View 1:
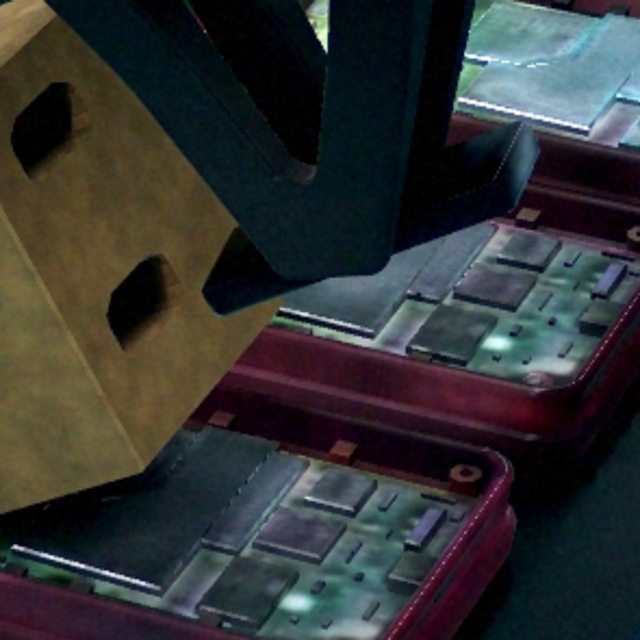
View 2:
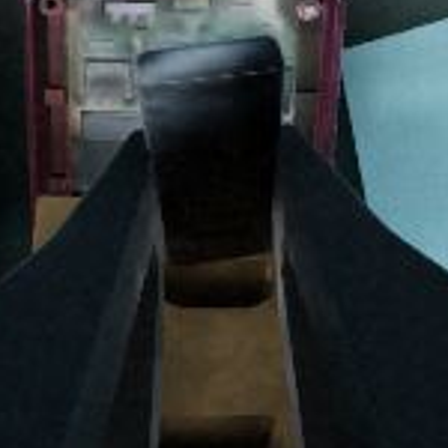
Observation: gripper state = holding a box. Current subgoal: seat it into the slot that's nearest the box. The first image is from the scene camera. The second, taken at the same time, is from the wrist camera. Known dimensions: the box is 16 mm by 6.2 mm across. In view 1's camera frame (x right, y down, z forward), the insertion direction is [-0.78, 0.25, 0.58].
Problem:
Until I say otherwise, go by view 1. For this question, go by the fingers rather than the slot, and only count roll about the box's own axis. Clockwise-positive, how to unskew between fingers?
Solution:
+7°
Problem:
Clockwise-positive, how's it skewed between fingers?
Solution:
-7°
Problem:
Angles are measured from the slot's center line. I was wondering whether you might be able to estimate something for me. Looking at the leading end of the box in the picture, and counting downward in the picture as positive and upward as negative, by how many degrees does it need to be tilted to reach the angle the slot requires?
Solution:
-2°
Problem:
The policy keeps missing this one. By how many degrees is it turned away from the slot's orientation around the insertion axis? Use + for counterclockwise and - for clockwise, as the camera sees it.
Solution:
7°
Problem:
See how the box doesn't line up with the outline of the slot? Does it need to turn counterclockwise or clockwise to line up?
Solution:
clockwise
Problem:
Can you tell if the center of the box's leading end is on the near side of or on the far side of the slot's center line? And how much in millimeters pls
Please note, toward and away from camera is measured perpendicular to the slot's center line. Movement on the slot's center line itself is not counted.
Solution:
0.2 mm to the near side
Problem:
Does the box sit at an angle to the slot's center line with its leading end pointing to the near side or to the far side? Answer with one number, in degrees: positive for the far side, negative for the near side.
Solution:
-3
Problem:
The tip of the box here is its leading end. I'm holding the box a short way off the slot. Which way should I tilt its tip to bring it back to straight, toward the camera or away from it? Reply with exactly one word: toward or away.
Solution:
away
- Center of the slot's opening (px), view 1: [144, 302]
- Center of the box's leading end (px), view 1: [222, 274]
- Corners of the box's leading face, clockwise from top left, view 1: [228, 225], [250, 257], [215, 324], [193, 291]
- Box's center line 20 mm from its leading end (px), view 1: [349, 227]
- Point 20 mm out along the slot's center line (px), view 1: [265, 263]
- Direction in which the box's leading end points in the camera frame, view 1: [-0.80, 0.29, 0.52]
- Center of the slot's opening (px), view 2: [214, 283]
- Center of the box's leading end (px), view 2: [219, 248]
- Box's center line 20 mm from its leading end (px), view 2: [215, 180]
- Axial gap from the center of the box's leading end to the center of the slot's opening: 13.2 mm
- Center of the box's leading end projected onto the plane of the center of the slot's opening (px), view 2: [215, 285]
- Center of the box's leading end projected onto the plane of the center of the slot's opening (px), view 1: [142, 300]
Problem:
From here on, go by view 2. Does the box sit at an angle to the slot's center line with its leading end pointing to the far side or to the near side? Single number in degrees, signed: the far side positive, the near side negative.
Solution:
+1
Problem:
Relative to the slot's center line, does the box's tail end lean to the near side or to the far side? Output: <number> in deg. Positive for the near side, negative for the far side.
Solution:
+1
